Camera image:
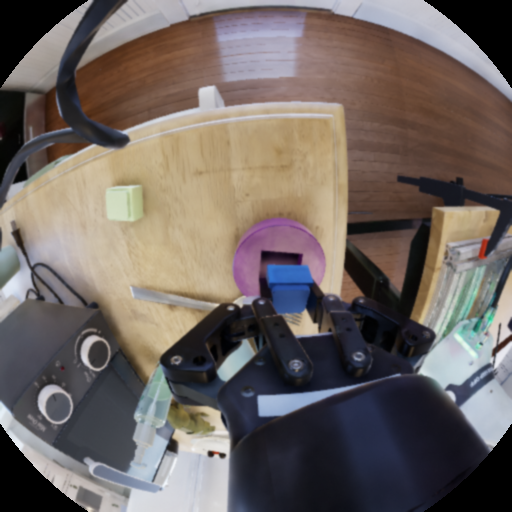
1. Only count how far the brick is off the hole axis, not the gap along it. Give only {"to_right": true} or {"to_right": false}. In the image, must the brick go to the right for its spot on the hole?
{"to_right": false}
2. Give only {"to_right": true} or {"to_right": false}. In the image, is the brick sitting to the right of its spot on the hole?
{"to_right": true}
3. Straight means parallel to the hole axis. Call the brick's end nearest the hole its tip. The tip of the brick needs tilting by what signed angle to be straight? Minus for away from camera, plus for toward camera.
-14°
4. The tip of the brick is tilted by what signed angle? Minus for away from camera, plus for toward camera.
+14°
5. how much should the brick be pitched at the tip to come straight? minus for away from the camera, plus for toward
-14°
